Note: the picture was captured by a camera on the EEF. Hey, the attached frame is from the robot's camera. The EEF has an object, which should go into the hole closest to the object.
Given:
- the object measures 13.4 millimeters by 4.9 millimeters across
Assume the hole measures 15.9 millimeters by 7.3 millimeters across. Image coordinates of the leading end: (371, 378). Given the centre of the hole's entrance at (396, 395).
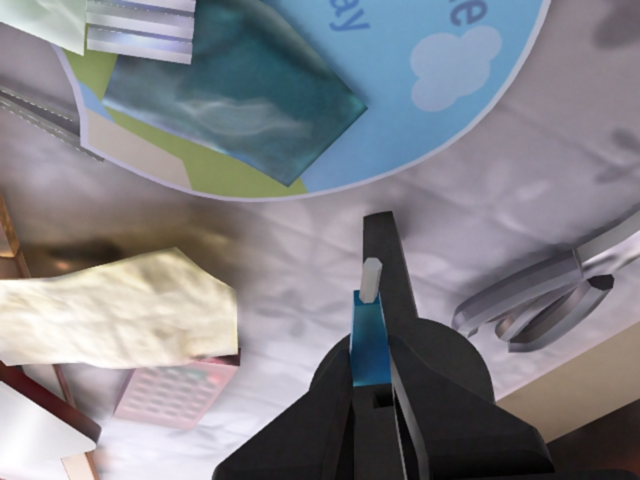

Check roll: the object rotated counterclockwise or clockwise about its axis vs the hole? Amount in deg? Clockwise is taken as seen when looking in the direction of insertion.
1 deg clockwise
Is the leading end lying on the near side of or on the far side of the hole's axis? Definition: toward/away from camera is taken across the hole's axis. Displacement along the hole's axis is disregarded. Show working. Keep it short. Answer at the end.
Leading end at (371, 378), hole at (396, 395)
Gap along the axis ≈ 27.1 mm
Pushed straight in, it lands at (389, 419)
Its miss has a component of 19.8 px to the near side
Scale that way ≈ 2.8 px/mm
Offset = 19.8 / 2.8 = 7.1 mm
So: Near side
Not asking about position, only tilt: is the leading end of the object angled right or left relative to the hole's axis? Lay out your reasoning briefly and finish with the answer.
Leading end at (371, 378)
50 mm back along its center line: (367, 270)
If it were straight, that would be at (325, 276)
The difference has a component of 41.0 px right
At about 4.22 px/mm, that's 41.0 / 4.22 = 9.7 mm
Its tail end leans asin(9.7 / 50) = 11° that way, so its leading end points left
So: Left
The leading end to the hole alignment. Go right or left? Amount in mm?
5.0 mm right
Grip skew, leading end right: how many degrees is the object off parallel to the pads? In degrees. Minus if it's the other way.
-2
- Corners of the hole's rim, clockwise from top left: (371, 388), (418, 381), (421, 401), (373, 408)
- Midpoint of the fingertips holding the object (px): (370, 360)
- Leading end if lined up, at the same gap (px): (378, 352)
